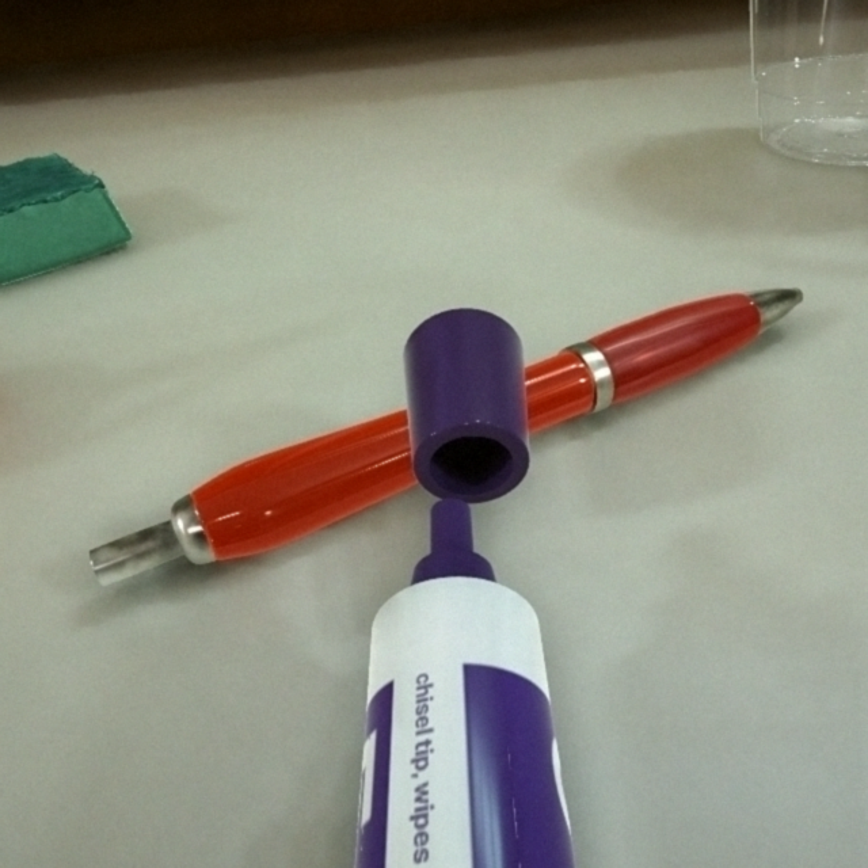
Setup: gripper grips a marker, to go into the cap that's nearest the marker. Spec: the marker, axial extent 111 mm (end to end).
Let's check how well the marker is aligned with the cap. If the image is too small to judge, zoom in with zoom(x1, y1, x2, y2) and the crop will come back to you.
zoom(220, 320, 640, 740)
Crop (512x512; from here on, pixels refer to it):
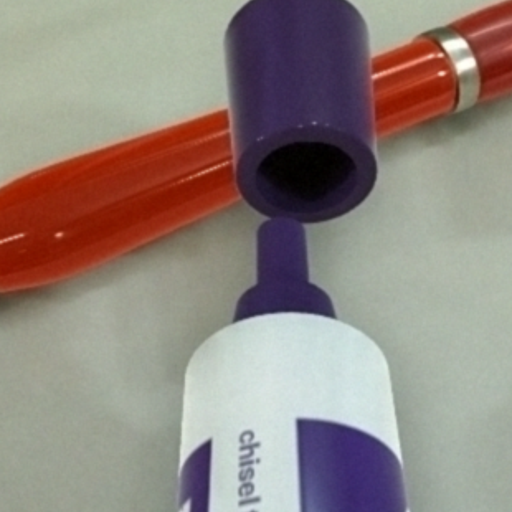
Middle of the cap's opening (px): x=306, y=178
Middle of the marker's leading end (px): x=280, y=221
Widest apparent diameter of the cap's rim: 103 px
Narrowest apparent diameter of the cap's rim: 71 px
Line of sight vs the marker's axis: 43 deg
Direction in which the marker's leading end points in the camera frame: [-0.01, -0.61, 0.79]
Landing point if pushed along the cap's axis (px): x=278, y=166
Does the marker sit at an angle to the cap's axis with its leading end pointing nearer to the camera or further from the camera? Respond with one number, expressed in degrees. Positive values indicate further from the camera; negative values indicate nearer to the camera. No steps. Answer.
+6
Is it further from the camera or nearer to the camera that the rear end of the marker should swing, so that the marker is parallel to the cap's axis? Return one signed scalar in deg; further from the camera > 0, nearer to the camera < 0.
+6
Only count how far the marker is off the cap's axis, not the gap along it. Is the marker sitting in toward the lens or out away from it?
in
